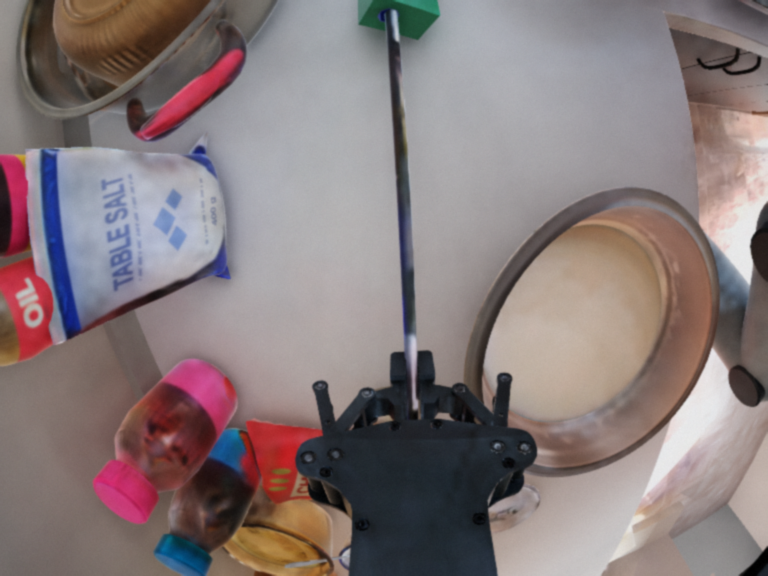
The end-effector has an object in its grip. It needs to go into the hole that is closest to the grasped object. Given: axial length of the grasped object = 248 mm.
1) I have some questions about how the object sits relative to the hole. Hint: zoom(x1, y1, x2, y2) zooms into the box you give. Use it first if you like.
zoom(350, 0, 450, 100)
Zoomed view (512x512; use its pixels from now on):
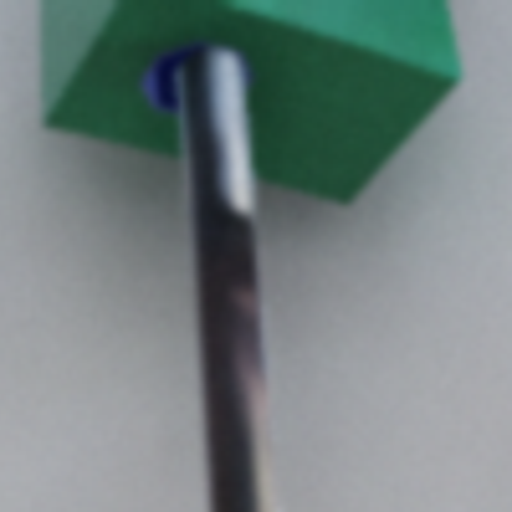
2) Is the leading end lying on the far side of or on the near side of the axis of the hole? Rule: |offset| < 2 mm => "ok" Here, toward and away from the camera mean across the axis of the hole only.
near side
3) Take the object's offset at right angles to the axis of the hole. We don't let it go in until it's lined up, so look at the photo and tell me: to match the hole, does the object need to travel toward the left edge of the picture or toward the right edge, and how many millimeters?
Toward the left edge, 1.7 mm
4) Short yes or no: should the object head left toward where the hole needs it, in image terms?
Yes
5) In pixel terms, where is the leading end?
[209, 65]
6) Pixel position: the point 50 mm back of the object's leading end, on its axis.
[232, 360]
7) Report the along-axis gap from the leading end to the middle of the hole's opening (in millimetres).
1.2 mm
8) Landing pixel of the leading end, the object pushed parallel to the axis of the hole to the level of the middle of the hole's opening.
[208, 59]
